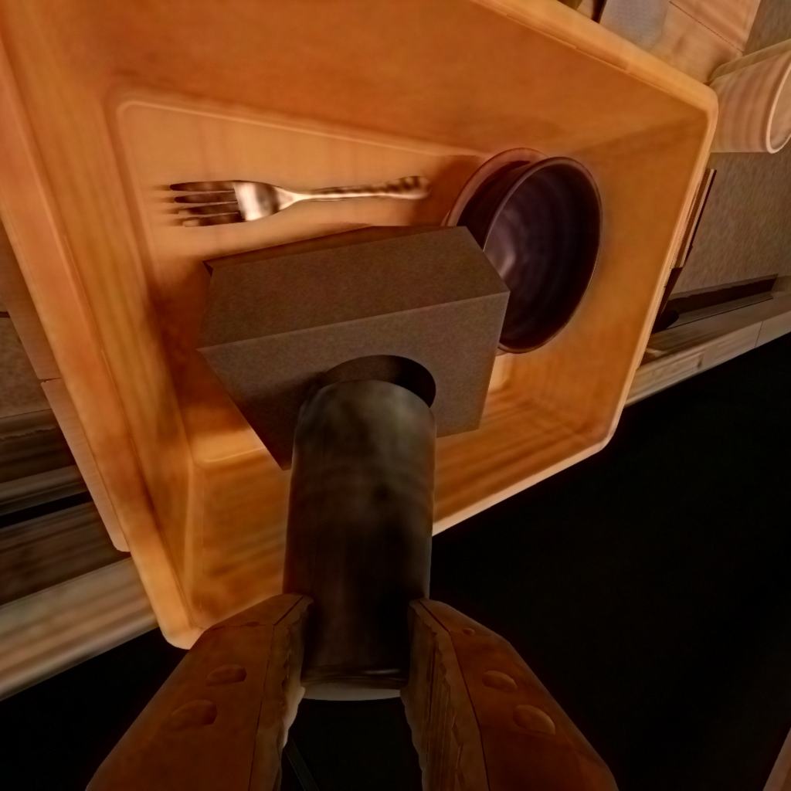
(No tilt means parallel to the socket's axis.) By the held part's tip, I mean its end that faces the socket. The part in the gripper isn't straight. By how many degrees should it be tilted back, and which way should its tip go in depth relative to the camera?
8.7°, tip toward the camera

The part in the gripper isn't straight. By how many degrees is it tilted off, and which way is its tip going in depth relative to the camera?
8.7°, tip away from the camera

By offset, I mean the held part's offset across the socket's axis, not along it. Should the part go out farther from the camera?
Yes

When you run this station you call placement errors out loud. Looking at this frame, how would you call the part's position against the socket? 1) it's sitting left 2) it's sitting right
1

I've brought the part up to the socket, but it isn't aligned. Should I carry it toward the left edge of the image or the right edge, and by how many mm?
The right edge, 6.1 mm

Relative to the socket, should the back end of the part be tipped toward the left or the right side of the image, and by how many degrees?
Toward the right side, 9.9 degrees

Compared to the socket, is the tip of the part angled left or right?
Right.

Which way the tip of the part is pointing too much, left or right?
It points too much to the right.
